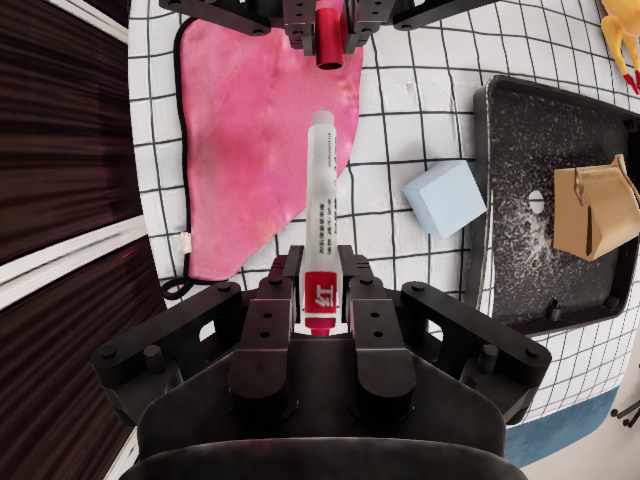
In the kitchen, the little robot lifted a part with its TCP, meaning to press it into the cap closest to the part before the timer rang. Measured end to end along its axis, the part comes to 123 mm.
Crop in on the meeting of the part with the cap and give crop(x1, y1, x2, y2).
crop(200, 0, 380, 180)
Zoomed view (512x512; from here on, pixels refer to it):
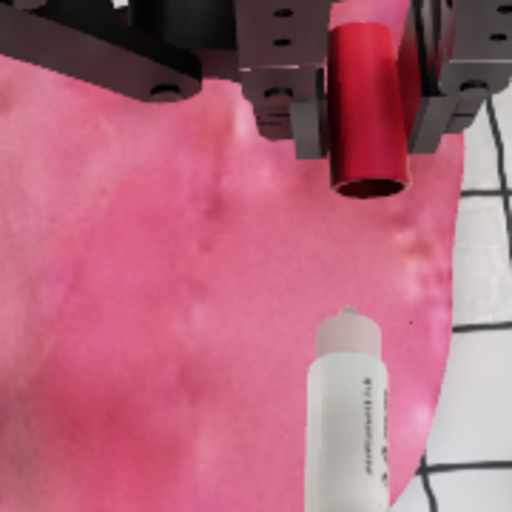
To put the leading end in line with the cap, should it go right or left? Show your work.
Leading end at [348, 307], cap at [370, 188]
Gap along the axis ≈ 25.1 mm
Pushed straight in, it lands at [340, 189]
Its miss has a component of 30.3 px left
Scale that way ≈ 4.98 px/mm
Offset = 30.3 / 4.98 = 6.1 mm
Answer: Right
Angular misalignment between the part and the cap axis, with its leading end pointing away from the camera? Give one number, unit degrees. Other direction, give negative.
+26
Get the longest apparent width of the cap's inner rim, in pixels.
69
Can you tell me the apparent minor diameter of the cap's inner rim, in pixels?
19
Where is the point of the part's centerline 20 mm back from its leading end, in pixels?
[347, 391]
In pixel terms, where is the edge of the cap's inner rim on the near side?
[370, 178]
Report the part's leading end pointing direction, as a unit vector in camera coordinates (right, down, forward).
[0.01, -0.98, 0.22]
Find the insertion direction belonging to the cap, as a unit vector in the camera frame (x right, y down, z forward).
[-0.06, -0.97, -0.24]
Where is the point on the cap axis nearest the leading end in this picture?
[379, 305]
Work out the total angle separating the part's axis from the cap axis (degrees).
26
